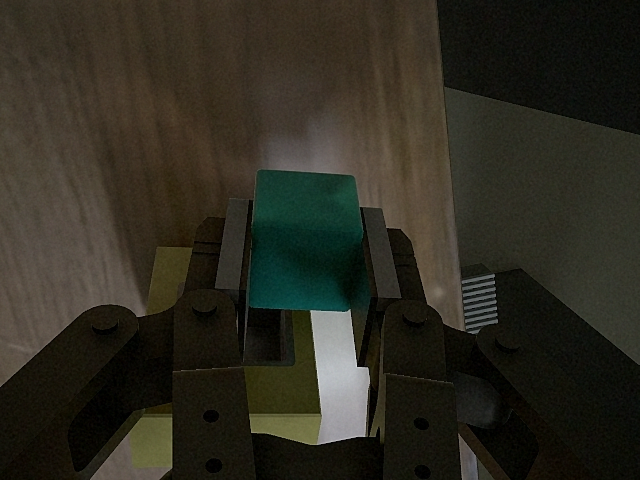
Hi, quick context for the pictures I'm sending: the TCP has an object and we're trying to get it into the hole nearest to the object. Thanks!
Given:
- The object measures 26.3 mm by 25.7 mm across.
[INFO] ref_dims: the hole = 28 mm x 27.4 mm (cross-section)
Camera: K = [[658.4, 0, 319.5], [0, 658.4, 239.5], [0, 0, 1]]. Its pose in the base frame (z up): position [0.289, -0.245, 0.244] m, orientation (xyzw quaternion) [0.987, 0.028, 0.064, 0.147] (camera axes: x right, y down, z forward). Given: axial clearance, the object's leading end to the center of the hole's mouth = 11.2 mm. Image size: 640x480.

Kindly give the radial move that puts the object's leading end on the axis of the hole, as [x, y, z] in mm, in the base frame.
[-17.0, -2.0, 5.1]
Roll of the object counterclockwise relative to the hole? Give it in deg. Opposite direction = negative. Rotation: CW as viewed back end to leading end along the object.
-3
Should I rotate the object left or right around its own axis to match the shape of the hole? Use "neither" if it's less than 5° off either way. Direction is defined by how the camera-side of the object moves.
neither
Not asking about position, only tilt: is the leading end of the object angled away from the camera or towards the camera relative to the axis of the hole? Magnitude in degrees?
towards, 1°
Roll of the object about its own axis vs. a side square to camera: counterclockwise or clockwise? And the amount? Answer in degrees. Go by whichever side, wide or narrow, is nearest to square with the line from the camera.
counterclockwise, 4°
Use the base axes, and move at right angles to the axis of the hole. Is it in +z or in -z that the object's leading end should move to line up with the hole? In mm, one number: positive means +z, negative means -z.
5.1
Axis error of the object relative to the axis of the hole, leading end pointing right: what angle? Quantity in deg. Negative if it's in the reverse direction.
1
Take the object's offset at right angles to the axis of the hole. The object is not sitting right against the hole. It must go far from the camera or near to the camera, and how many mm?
Near to the camera, by 6.8 mm.
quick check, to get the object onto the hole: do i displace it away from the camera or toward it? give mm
toward the camera, 6.8 mm
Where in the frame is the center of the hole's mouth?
(233, 321)
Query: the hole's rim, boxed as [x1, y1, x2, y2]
[177, 286, 287, 360]
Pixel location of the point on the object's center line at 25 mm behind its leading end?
(306, 203)
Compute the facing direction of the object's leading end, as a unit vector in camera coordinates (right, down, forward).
[-0.10, 0.79, 0.60]
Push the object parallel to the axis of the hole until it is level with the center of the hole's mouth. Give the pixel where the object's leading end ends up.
(295, 309)
